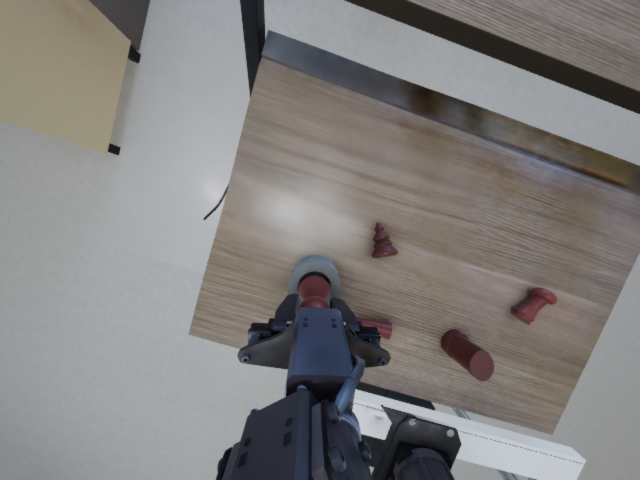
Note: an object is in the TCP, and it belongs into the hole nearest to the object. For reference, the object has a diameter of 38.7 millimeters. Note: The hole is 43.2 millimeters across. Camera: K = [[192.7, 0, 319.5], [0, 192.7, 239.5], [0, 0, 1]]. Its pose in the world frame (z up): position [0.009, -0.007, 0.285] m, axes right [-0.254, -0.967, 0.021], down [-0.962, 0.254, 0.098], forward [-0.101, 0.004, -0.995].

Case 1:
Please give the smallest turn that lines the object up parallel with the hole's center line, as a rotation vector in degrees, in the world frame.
[1, 4, 0]
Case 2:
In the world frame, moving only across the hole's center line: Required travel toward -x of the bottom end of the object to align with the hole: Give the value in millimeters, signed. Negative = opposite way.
0.1
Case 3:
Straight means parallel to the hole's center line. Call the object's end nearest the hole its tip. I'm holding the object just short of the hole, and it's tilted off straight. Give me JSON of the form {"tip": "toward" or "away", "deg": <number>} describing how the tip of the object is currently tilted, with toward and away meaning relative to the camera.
{"tip": "toward", "deg": 4}
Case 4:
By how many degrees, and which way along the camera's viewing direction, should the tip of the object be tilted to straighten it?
4° away from the camera
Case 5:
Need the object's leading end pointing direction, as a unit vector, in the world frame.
[0.06, -0.02, -1.00]
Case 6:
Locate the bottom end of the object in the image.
(314, 290)
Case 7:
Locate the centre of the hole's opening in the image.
(314, 288)
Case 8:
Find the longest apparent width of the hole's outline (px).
34
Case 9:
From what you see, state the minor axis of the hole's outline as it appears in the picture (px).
33
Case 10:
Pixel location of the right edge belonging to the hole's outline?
(331, 288)
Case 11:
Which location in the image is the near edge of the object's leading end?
(314, 275)
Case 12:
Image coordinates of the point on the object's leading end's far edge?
(314, 305)
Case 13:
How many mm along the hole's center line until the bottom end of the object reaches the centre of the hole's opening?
Hard to tell from this far: probably 0 to 20 mm. A closer look would settle it.
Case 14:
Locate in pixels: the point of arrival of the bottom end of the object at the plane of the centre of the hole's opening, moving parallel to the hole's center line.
(314, 288)
